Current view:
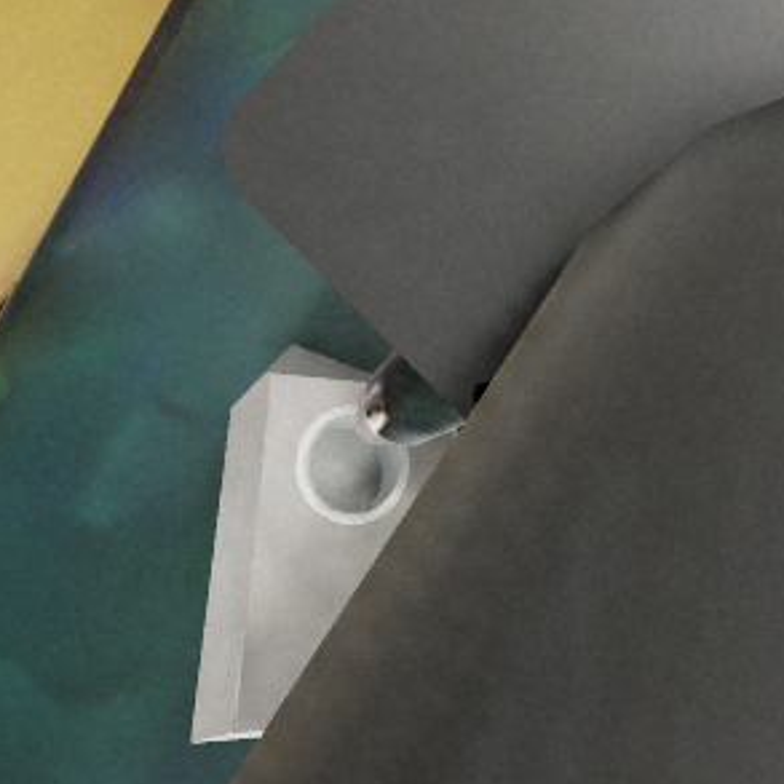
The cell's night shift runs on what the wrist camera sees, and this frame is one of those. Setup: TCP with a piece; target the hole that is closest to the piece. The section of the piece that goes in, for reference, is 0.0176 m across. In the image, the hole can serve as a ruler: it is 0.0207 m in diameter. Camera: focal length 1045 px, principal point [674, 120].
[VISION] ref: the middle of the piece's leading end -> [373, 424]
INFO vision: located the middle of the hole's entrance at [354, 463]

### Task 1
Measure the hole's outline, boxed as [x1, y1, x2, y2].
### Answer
[305, 414, 400, 514]
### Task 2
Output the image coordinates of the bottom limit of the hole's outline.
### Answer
[345, 514]
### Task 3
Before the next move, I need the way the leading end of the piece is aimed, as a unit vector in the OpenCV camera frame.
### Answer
[-0.71, 0.53, 0.47]
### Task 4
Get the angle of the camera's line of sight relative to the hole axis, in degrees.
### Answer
24.2
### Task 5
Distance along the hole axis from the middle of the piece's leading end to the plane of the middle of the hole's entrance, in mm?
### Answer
3.1 mm
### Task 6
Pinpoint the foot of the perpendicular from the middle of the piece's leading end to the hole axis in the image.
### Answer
[359, 459]
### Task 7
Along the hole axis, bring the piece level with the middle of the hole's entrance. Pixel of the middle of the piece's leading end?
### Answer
[367, 428]
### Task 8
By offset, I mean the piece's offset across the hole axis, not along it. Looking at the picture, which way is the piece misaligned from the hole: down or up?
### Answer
Up
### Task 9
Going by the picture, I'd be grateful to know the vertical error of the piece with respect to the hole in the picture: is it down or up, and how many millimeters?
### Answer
Up, 7.8 mm
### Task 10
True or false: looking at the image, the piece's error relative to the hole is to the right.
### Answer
True
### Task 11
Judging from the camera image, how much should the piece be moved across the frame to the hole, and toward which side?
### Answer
1.6 mm toward the left
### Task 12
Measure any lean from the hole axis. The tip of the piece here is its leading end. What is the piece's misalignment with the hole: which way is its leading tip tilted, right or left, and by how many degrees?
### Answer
Left, 10.0 degrees
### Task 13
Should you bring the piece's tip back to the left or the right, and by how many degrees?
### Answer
The right, 10.0°
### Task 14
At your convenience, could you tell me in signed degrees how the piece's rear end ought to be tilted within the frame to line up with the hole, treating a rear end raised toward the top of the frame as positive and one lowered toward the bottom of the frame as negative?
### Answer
-9.4°
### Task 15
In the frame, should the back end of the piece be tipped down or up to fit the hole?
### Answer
down
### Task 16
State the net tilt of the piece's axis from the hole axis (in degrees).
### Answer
13.8
